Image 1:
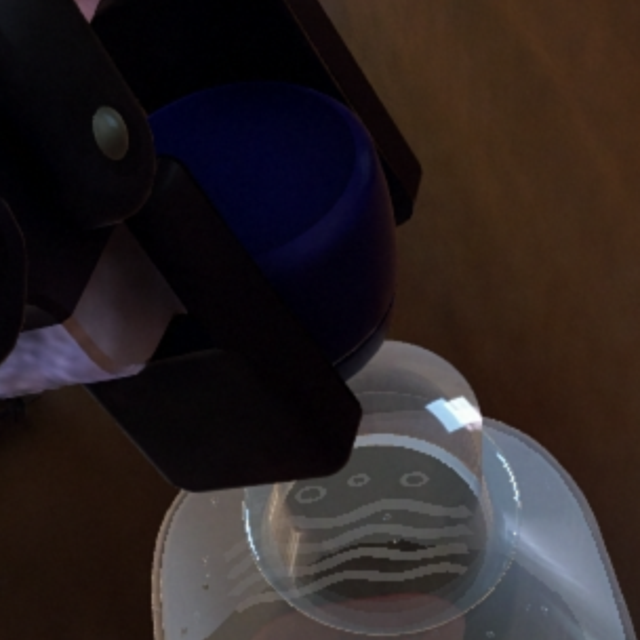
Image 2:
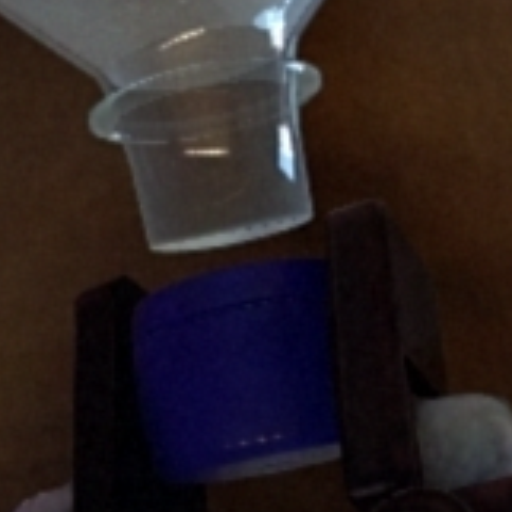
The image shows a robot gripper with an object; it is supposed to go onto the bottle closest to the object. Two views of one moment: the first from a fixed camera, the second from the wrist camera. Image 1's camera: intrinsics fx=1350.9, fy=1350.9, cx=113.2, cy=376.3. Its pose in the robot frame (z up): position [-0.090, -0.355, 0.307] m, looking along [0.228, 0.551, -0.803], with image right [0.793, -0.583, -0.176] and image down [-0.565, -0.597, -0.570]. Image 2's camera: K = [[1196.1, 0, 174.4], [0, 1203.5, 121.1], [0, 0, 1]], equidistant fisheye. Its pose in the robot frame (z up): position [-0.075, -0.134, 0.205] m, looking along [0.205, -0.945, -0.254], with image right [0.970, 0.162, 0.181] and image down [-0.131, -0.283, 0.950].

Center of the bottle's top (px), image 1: (375, 422)
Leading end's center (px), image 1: (265, 314)
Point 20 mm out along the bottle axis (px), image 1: (371, 313)
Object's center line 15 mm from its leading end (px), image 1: (238, 218)
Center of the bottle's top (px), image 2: (231, 232)
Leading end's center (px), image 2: (243, 291)
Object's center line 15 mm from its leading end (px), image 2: (266, 409)
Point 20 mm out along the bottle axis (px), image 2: (259, 375)
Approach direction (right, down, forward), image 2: [-0.18, -0.95, 0.25]
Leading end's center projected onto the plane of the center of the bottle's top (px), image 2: (228, 214)
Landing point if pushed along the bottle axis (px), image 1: (273, 366)
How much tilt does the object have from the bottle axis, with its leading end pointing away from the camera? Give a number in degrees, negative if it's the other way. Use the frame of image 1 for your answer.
-4
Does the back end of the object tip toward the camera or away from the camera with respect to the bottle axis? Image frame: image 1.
Away
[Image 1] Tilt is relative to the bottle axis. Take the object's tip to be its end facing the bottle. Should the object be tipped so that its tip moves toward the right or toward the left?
Its tip should move toward the left.
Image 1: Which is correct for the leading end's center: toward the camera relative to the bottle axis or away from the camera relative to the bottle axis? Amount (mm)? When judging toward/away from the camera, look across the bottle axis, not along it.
Away, 8.9 mm
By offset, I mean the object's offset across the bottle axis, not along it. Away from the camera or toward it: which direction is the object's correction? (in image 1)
Toward the camera.
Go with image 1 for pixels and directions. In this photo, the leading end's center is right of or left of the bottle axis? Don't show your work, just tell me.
Left
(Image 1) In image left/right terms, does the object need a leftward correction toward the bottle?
No
